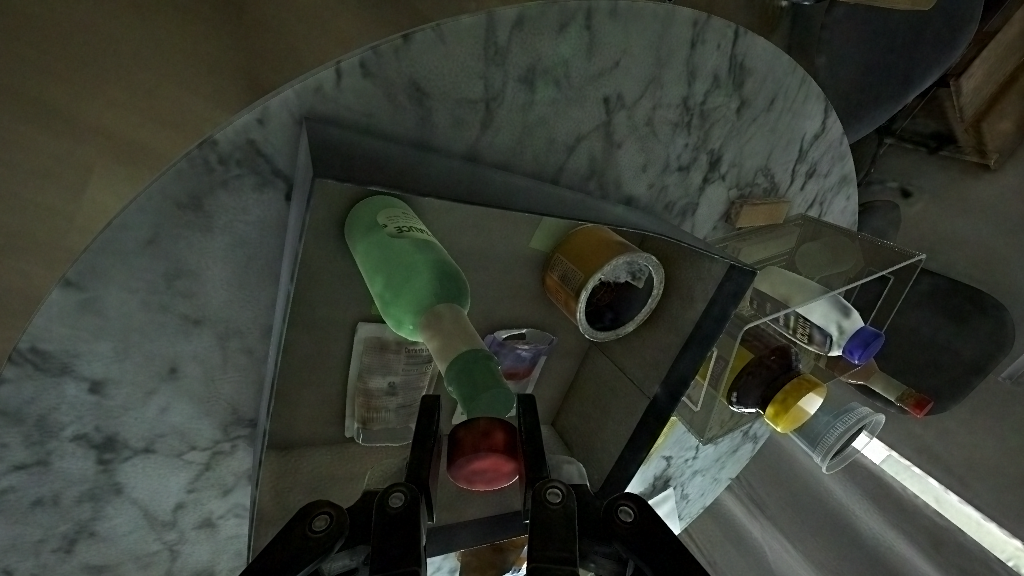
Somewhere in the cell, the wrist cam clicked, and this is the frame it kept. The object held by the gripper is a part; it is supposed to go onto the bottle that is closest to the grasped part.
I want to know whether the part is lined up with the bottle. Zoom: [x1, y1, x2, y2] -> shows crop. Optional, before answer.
[410, 370, 540, 500]
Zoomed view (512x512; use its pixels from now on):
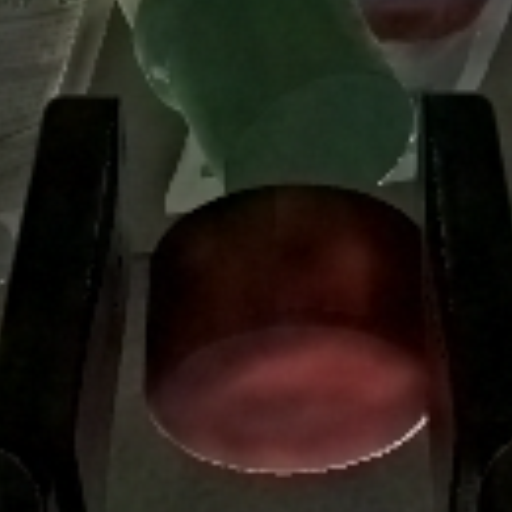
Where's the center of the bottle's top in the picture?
(321, 151)
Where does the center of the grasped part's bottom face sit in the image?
(291, 268)
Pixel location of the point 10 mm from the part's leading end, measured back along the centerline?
(293, 367)
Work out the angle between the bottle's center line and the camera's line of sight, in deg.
52
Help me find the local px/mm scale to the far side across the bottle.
6.4
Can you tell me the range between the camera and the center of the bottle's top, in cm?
17.5 cm
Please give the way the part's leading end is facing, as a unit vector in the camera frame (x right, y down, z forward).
[-0.07, -0.59, 0.80]
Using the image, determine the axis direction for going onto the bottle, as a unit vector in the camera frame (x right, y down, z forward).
[-0.42, -0.49, 0.76]
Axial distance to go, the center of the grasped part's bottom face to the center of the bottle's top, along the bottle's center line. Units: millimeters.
11.6 mm
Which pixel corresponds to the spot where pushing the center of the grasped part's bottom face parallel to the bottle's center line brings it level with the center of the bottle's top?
(247, 178)
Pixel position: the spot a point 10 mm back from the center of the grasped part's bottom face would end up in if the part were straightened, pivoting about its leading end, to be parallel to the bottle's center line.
(333, 354)
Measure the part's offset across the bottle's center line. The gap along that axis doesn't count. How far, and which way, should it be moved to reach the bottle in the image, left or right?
7.6 mm right
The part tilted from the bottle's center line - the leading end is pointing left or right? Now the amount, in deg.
21° right
